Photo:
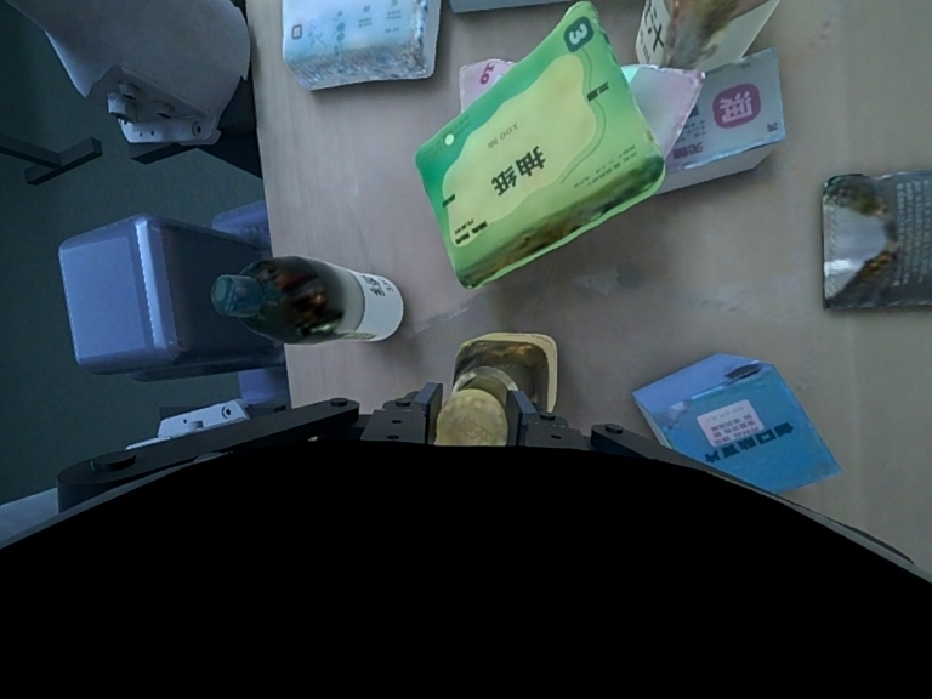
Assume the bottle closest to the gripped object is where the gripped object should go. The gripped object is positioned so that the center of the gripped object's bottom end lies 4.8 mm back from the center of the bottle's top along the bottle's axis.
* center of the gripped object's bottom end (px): (471, 419)
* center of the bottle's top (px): (478, 408)
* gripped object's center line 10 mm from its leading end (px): (470, 427)
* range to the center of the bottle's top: 15.3 cm
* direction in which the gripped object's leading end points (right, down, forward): [0.06, -0.12, 0.99]
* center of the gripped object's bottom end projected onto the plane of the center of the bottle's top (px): (474, 417)
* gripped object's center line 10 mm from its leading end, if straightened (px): (465, 426)
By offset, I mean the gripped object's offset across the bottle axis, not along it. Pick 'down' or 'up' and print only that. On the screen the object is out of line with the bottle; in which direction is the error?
down
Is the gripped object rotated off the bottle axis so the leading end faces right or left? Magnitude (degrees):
14 deg left
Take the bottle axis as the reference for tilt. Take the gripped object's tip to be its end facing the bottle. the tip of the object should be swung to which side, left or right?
right
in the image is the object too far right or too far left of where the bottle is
too far left
